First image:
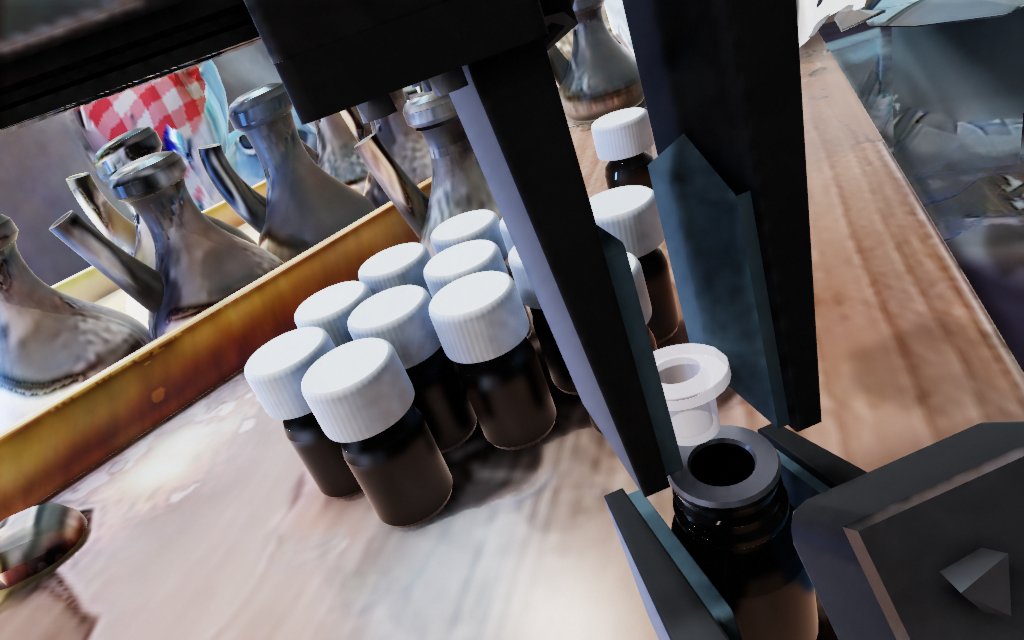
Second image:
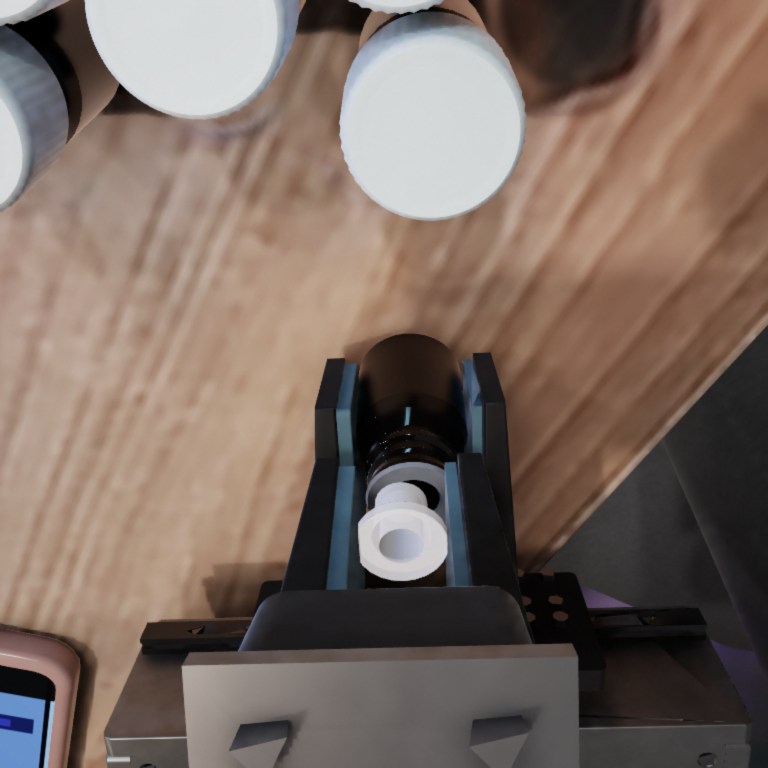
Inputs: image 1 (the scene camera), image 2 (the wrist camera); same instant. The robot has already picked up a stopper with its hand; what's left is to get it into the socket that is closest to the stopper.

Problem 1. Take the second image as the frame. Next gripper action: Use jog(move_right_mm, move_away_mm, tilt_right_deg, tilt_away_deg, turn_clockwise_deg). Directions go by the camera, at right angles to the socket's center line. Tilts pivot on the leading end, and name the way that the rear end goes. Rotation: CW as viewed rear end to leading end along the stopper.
jog(2.4, 4.7, 0, 5, 0)
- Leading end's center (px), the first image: [691, 428]
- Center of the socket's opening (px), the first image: [721, 461]
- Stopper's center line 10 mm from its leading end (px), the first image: [679, 381]
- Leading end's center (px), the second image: [401, 502]
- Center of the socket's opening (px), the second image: [413, 501]
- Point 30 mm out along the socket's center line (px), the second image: [416, 623]
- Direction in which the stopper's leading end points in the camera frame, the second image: [0.01, -0.50, 0.86]
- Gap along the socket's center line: 0.5 cm
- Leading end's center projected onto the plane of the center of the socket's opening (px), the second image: [400, 484]
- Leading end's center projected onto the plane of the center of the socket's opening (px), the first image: [696, 450]
